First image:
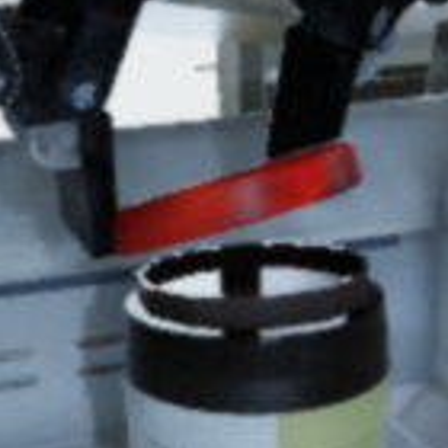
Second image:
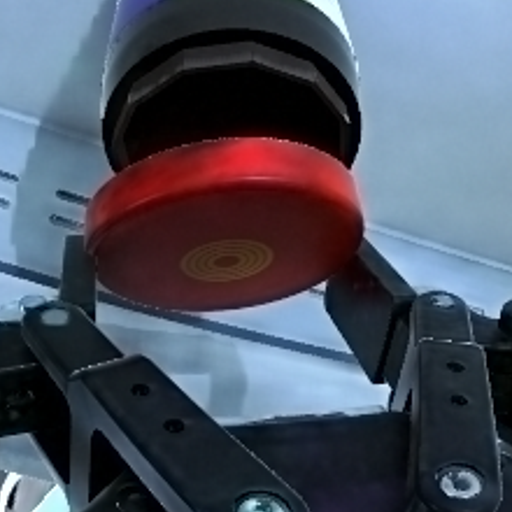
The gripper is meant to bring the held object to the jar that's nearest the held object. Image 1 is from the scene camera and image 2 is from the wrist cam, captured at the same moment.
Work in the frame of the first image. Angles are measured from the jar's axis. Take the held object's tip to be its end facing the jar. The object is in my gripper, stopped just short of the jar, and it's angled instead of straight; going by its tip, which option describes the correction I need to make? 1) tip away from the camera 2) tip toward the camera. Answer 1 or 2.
1

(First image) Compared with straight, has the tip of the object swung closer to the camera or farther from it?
closer

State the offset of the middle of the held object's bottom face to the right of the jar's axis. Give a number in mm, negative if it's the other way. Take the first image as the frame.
-4

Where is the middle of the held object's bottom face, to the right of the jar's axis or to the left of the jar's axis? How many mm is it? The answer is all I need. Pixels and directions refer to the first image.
left, 4 mm

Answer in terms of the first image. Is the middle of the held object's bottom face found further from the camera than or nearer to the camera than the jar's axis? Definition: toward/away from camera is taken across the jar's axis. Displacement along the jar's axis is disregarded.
further

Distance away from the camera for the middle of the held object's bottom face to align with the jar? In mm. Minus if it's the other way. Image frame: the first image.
-8
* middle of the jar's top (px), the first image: (250, 264)
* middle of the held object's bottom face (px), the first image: (233, 219)
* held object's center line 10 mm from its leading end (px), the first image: (223, 180)
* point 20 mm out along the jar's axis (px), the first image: (248, 181)
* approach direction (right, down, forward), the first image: [0.08, 0.93, 0.37]
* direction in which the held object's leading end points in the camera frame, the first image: [0.29, 0.93, 0.24]
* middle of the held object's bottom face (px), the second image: (222, 219)
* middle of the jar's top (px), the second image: (232, 162)
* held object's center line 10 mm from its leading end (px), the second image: (226, 257)
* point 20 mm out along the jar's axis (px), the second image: (233, 227)
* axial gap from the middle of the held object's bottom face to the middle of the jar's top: 10 mm
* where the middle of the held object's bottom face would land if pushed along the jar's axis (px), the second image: (222, 188)
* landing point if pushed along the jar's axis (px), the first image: (234, 258)

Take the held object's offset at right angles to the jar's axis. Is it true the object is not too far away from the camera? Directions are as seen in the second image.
No

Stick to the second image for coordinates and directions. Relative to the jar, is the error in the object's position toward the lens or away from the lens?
Away from the lens
